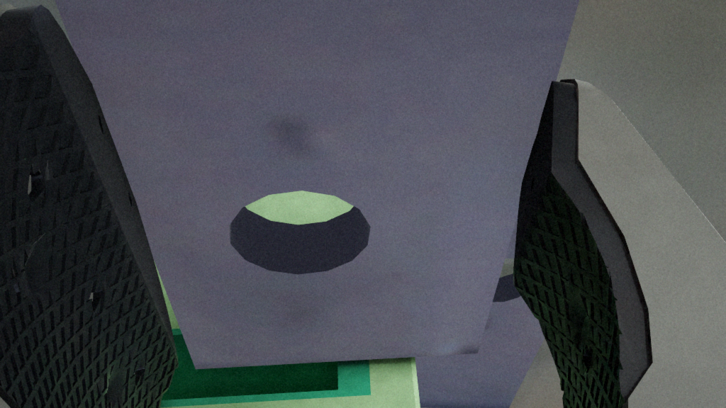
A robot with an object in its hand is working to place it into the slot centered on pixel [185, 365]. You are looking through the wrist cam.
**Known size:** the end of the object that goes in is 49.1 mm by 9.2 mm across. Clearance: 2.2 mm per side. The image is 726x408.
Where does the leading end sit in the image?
(336, 337)
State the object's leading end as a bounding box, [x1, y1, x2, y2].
[195, 307, 477, 369]
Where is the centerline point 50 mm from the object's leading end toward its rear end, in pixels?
(317, 144)
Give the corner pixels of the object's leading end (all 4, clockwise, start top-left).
(199, 322), (470, 307), (477, 353), (195, 369)
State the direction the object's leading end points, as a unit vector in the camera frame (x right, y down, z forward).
[0.02, 0.62, 0.79]
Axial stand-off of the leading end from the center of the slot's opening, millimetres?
3.4 mm
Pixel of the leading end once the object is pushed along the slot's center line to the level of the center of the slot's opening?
(337, 348)
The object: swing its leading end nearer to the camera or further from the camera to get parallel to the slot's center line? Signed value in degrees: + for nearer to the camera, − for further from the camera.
+8
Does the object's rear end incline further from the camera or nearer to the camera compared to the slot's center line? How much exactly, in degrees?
Nearer, 8°
